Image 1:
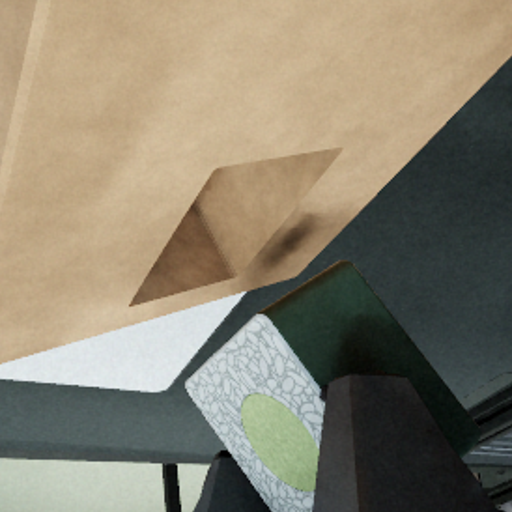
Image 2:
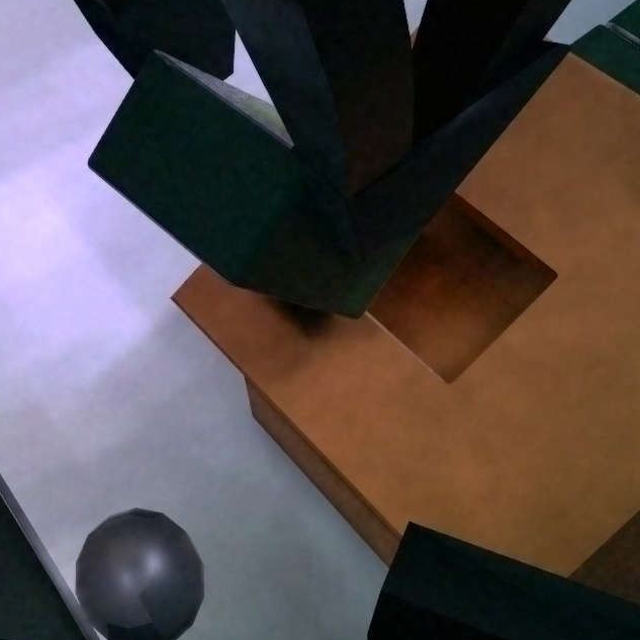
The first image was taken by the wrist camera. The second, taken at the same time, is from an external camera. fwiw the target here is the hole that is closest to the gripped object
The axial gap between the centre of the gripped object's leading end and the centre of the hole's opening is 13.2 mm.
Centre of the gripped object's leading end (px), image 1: (258, 323)
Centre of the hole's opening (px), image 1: (228, 233)
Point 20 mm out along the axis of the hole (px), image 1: (284, 339)
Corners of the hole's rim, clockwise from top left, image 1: (213, 168), (347, 146), (238, 276), (126, 307)
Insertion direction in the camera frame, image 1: [-0.45, -0.86, 0.24]
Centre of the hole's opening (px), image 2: (413, 256)
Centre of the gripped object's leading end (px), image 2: (321, 212)
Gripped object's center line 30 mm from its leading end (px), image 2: (210, 169)
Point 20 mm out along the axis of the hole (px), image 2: (369, 213)
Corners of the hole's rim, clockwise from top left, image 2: (382, 136), (561, 273), (447, 388), (285, 241)
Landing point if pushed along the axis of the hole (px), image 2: (351, 239)
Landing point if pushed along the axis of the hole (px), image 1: (225, 260)

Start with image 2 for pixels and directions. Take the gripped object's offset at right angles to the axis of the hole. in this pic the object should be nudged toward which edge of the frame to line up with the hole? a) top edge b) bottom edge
b

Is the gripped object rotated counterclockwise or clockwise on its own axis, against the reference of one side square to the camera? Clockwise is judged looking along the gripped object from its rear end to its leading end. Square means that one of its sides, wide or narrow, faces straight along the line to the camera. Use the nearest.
Clockwise

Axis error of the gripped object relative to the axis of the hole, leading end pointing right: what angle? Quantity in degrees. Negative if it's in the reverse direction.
11

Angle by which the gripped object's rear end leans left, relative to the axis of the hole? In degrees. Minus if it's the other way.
11

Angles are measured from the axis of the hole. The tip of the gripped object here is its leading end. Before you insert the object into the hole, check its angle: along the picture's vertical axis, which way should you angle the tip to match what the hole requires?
Down

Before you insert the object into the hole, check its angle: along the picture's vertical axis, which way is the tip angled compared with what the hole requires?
Up

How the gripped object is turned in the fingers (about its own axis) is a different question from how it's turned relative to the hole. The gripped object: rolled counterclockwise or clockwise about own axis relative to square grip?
Counterclockwise

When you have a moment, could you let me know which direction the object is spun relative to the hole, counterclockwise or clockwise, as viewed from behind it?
Counterclockwise

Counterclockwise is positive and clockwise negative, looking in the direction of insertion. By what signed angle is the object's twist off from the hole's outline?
+4°

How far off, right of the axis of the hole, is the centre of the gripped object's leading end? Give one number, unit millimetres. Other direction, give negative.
-10

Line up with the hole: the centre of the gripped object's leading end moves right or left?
Right

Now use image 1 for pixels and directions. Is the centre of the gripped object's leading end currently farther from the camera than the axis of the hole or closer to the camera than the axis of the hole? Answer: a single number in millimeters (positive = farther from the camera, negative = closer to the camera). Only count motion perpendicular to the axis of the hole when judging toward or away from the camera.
11

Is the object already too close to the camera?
No
